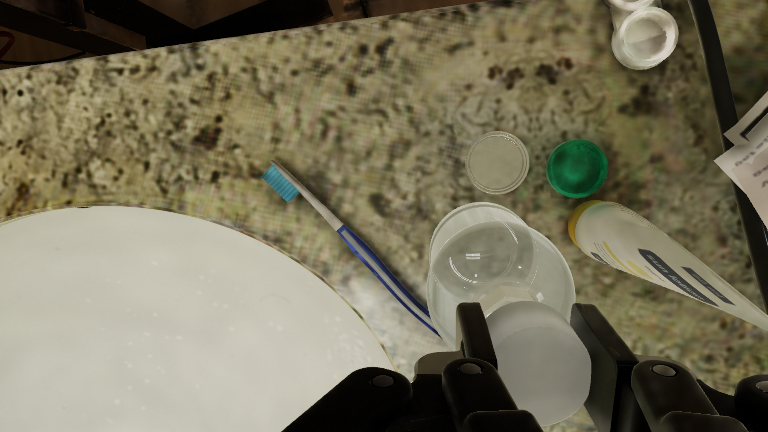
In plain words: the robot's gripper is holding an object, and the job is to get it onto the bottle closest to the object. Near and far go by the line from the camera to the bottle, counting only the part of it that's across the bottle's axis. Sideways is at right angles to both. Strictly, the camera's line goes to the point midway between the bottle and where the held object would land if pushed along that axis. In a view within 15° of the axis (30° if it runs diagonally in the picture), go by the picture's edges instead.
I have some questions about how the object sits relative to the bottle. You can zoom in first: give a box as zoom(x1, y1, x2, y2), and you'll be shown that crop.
zoom(470, 210, 670, 410)
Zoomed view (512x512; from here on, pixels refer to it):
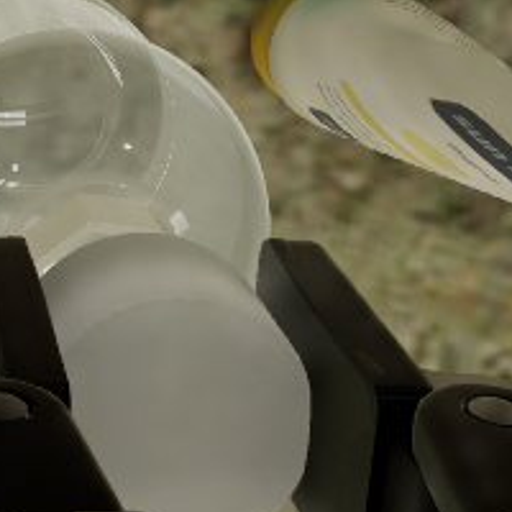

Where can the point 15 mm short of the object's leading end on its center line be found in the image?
[168, 414]

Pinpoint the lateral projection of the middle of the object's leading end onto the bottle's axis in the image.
[139, 370]

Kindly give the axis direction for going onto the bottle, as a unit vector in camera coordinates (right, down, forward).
[0.11, -0.10, 0.99]

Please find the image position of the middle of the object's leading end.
[139, 354]

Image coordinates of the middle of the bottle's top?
[115, 309]

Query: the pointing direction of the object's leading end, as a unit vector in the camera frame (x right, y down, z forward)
[0.04, -0.18, 0.98]

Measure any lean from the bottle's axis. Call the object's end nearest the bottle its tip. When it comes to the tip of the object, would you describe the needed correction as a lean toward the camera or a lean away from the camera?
Away

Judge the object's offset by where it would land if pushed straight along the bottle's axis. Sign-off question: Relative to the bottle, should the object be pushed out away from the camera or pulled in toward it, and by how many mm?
Out away from the camera, 2 mm

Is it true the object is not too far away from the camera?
Yes

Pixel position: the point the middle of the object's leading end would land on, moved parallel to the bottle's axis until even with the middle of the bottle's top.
[114, 295]

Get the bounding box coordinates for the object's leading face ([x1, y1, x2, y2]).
[10, 231, 269, 472]

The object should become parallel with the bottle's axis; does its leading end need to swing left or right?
right

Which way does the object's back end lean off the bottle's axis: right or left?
right

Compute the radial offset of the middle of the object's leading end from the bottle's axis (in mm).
2 mm
